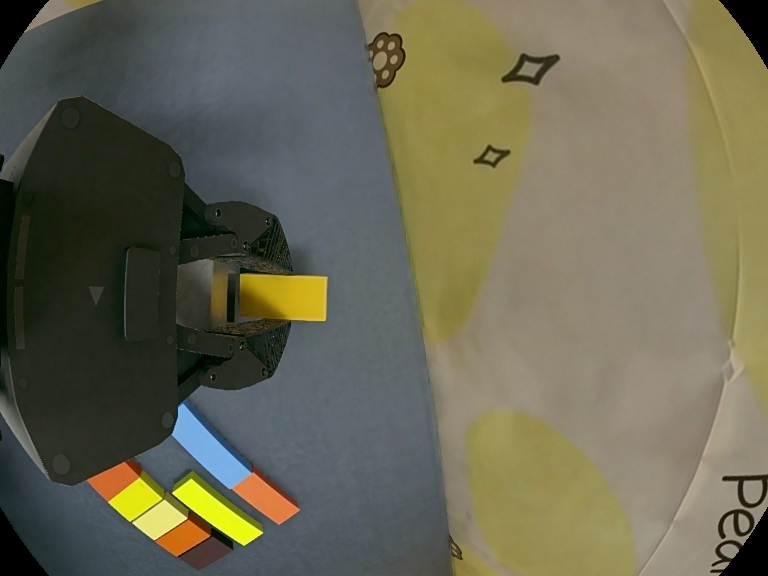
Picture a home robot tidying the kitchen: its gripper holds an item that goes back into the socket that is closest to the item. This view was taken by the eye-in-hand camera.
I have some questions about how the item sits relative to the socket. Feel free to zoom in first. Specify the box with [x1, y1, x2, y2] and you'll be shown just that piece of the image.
[210, 240, 350, 380]
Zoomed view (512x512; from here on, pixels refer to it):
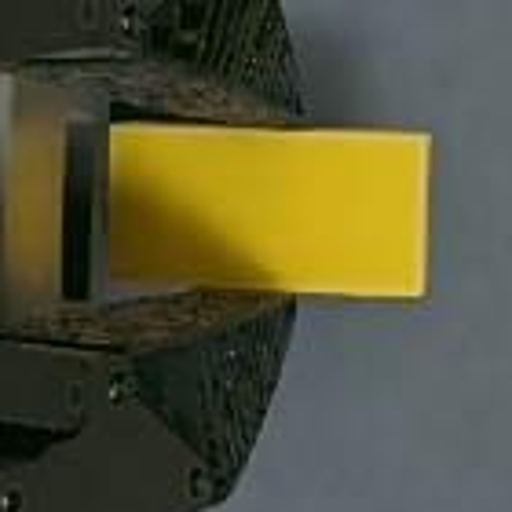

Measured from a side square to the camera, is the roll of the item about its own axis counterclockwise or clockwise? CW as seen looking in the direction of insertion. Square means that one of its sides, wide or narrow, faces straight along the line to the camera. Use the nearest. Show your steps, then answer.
Across its leading end, its midline runs from (118, 277) to (119, 122)
Square to the camera, that would run from (116, 278) to (122, 122)
So it's rolled about 6° counterclockwise
So: counterclockwise

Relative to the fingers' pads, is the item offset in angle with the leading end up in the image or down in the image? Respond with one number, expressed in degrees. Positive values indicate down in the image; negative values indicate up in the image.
0

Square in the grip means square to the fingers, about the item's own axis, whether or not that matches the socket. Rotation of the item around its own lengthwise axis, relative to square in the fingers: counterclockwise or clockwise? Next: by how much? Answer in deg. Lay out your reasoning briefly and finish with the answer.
Across its leading end, its midline runs from (118, 277) to (119, 122)
Square in the fingers, that would run from (116, 278) to (122, 122)
So it's rolled about 5° counterclockwise
So: 5° counterclockwise

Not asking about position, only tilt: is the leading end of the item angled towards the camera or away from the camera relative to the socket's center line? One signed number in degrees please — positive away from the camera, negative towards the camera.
+4

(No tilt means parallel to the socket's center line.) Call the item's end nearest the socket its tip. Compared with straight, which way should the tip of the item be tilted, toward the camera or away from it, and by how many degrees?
Toward the camera, 4°

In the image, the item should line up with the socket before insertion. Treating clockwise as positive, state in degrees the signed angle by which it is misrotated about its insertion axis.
-5°

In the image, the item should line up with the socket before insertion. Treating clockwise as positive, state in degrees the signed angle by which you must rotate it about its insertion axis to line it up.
+5°

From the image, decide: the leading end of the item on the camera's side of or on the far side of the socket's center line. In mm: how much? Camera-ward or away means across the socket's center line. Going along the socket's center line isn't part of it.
Unclear from this view: somewhere between 2.0 mm to the camera's side and 8.0 mm to the far side. A closer look or another angle would help.
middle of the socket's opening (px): (77, 214)
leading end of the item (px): (118, 200)
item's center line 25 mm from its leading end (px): (248, 205)
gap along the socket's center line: 6.2 mm
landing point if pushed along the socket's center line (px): (87, 198)
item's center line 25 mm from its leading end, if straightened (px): (250, 206)
